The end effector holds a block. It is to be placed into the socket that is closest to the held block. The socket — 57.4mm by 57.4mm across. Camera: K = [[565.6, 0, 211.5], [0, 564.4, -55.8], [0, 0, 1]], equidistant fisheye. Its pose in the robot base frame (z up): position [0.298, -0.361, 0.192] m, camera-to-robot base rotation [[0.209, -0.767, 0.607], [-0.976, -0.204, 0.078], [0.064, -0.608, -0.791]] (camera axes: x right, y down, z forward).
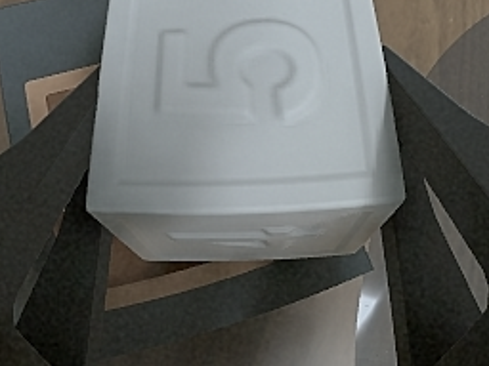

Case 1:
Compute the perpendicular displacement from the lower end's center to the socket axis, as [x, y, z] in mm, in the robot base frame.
[-2.1, 19.7, 0.0]

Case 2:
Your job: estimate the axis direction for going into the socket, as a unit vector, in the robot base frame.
[0.00, 0.00, -1.00]

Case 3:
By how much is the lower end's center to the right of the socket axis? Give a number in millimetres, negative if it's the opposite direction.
19.7

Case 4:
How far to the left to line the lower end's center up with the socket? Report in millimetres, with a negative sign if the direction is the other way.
19.7

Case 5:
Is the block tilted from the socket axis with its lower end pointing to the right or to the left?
right

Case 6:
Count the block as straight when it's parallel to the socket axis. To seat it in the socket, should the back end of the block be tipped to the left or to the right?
right

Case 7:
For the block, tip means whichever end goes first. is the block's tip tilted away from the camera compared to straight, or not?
no

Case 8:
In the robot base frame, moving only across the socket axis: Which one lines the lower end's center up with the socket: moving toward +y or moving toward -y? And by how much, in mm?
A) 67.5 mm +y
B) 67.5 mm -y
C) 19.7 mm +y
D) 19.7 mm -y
C

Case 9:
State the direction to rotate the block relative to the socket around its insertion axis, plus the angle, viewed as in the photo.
counterclockwise, 18°

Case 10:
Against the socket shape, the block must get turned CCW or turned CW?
CCW
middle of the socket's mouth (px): (169, 163)
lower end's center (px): (246, 163)
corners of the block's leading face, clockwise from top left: (152, 78), (336, 71), (356, 254), (142, 261)
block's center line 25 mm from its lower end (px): (244, 126)
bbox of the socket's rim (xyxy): [43, 46, 307, 293]
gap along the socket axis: 9.0 mm
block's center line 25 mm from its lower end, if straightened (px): (261, 132)
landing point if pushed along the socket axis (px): (242, 172)
